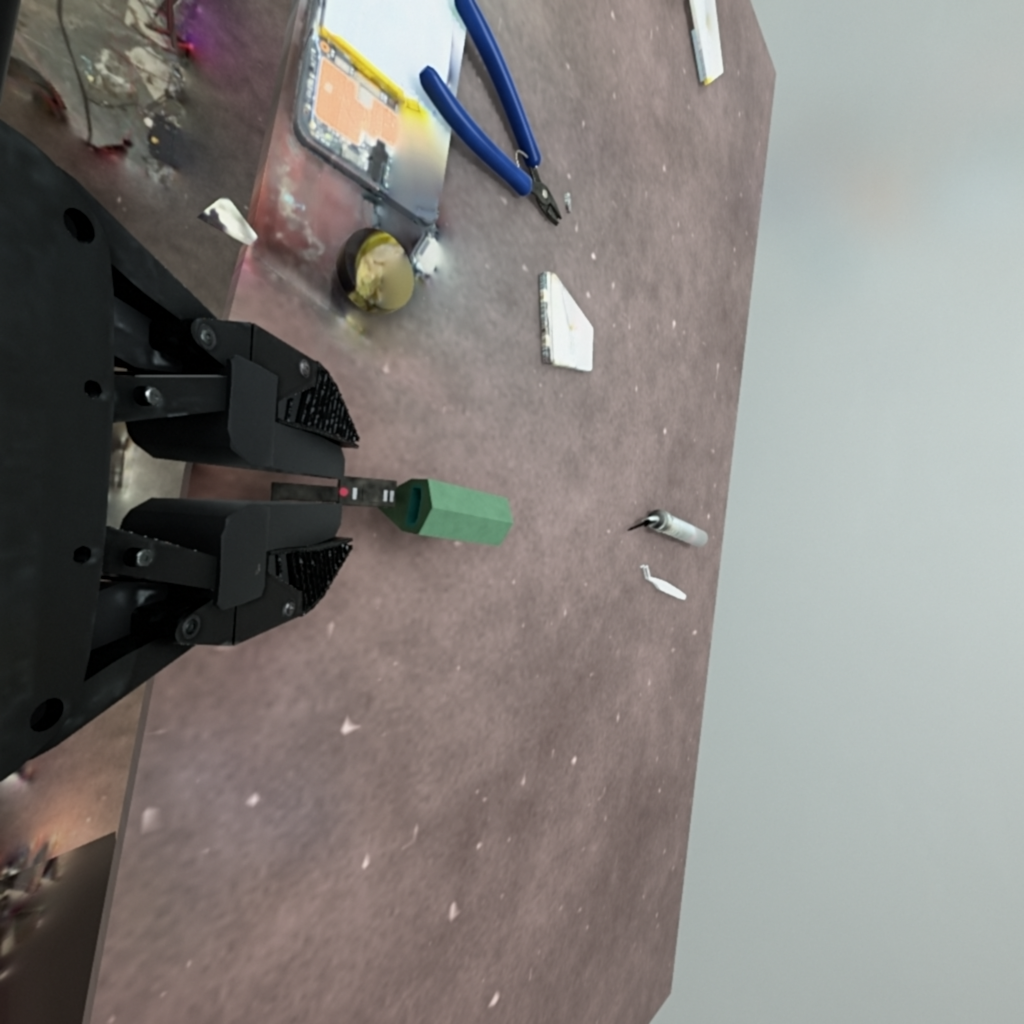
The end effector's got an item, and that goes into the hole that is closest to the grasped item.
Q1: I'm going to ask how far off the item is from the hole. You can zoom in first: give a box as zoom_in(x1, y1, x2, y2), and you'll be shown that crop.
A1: zoom_in(290, 390, 450, 550)
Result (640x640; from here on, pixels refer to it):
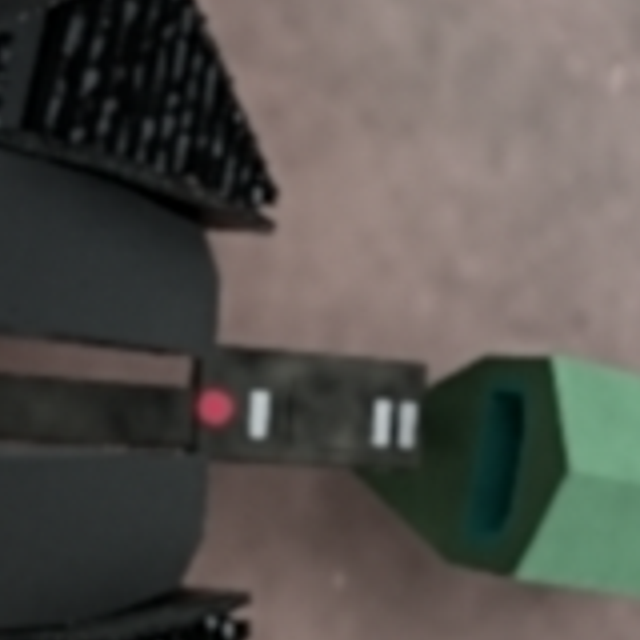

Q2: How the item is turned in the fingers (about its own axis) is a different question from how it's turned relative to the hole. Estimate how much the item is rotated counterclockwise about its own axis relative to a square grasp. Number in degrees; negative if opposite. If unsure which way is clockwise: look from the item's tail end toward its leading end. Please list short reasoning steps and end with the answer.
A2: Across its leading end, its midline runs from x=415, y=471 to x=423, y=362
Square in the fingers, that would run from x=416, y=471 to x=423, y=362
So it's rolled about 2° clockwise
=> -2

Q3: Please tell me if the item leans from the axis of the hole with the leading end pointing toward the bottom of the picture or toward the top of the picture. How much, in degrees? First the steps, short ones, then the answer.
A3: Leading end at x=419, y=416
30 mm back along its center line: x=153, y=398
If it were straight, that would be at x=171, y=365
The difference has a component of 35.4 px toward the bottom of the picture
At about 9.27 px/mm, that's 35.4 / 9.27 = 3.8 mm
Its tail end leans asin(3.8 / 30) = 7° that way, so its leading end points toward the top of the picture
=> Up, 7 degrees

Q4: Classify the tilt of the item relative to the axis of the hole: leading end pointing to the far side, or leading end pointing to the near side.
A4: Near side

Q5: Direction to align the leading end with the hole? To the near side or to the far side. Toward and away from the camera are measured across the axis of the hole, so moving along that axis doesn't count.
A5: Near side
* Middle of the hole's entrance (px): x=498, y=462
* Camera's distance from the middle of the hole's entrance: 21.0 cm
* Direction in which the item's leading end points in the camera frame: [0.82, 0.05, 0.58]
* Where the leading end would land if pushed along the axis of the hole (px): x=454, y=423
